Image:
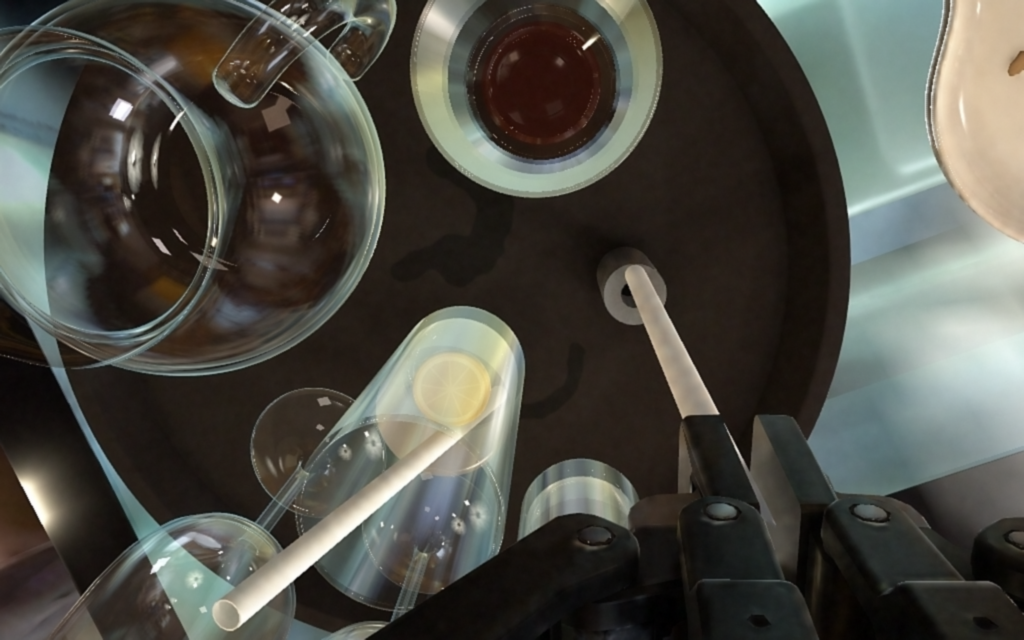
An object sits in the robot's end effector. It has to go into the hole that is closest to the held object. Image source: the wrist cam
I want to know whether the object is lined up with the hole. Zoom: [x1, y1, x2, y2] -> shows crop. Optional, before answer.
[560, 220, 670, 330]
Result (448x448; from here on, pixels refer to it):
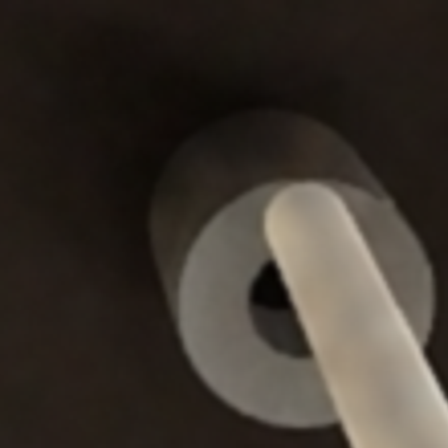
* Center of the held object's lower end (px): [305, 222]
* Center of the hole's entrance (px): [304, 303]
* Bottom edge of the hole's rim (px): [303, 359]
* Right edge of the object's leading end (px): [348, 222]
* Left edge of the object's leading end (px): [263, 222]
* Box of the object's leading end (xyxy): [264, 182, 347, 262]
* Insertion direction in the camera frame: [0.04, -0.22, 0.98]
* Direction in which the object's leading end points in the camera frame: [0.03, -0.27, 0.96]
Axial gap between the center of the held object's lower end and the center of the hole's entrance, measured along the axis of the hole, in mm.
Can't tell exactly when looking along the axis: roughly 0 to 18 mm. A side view would help.
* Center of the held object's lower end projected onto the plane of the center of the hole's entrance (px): [299, 211]
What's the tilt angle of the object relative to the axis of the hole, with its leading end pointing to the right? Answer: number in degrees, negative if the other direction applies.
0
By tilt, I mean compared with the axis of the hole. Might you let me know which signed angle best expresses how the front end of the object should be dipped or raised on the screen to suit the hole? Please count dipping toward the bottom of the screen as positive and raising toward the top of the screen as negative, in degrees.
+3°
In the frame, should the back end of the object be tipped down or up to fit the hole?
up
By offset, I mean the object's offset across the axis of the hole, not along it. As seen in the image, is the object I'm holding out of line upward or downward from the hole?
upward
